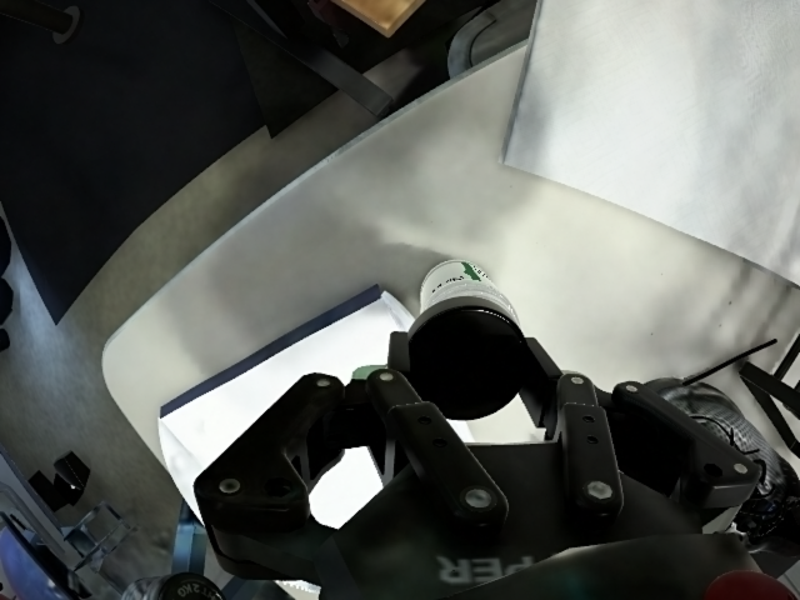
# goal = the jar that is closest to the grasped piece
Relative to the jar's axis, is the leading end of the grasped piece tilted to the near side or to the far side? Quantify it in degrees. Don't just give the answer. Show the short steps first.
Leading end at [463, 353]
10 mm back along its center line: [466, 364]
If it were straight, that would be at [465, 363]
The difference has a component of 1.9 px to the far side
At about 2.37 px/mm, that's 1.9 / 2.37 = 0.8 mm
Its back end leans asin(0.8 / 10) = 5° that way, so its leading end points to the near side
So: 5 deg to the near side
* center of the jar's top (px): [473, 344]
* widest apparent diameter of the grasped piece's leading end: 121 px
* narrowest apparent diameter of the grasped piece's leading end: 108 px
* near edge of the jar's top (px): [459, 297]
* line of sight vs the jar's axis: 20 deg
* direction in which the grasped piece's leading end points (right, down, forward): [0.02, -0.29, 0.96]
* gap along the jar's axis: 9.1 mm
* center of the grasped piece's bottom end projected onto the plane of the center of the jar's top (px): [461, 346]
